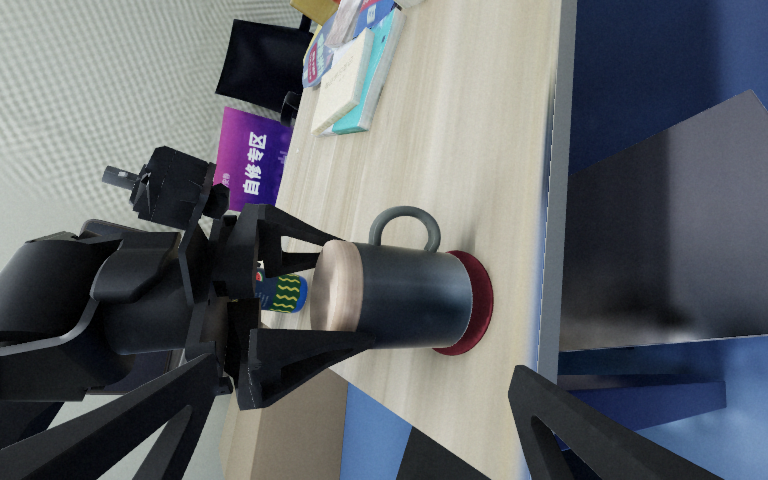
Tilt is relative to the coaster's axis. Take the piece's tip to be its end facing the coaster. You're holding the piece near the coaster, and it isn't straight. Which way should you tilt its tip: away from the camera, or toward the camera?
away
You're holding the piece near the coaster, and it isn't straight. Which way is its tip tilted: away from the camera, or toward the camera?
toward
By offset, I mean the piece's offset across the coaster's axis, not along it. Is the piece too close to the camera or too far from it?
Too close
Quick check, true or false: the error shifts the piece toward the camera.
True
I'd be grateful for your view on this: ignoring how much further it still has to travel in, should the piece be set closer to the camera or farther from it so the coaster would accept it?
farther
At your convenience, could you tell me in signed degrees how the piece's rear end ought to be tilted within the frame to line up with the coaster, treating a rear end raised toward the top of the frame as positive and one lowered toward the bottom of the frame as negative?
+6°
